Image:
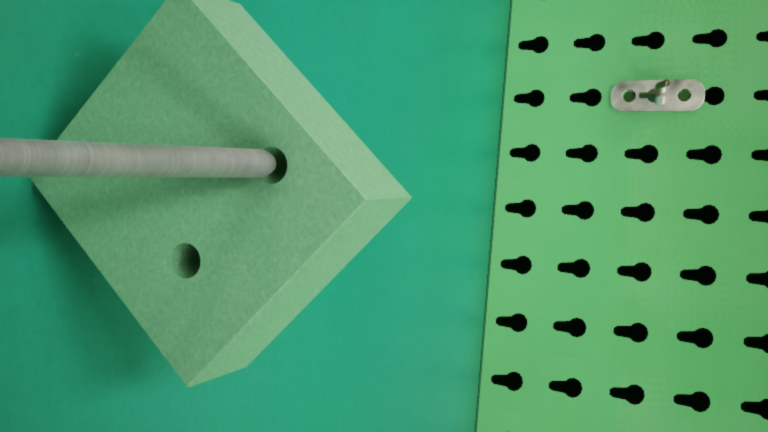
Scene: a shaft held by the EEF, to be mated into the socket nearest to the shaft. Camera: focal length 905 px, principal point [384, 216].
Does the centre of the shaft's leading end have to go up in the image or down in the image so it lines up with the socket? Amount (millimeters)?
0 mm
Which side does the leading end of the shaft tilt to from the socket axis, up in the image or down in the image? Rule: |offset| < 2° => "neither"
neither
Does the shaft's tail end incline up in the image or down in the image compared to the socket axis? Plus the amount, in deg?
0°
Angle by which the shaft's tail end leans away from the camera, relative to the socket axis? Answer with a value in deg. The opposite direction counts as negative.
9
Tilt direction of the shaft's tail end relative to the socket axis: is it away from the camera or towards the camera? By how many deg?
9° away
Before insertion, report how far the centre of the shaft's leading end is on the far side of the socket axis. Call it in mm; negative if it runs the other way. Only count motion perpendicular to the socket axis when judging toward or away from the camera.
-1
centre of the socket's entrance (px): [270, 165]
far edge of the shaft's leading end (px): [260, 163]
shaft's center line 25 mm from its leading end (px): [209, 162]
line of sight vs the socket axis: 30°
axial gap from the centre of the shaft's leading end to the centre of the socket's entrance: 2 mm
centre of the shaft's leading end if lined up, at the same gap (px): [266, 165]
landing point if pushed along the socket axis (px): [272, 163]
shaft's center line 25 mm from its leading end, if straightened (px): [220, 161]
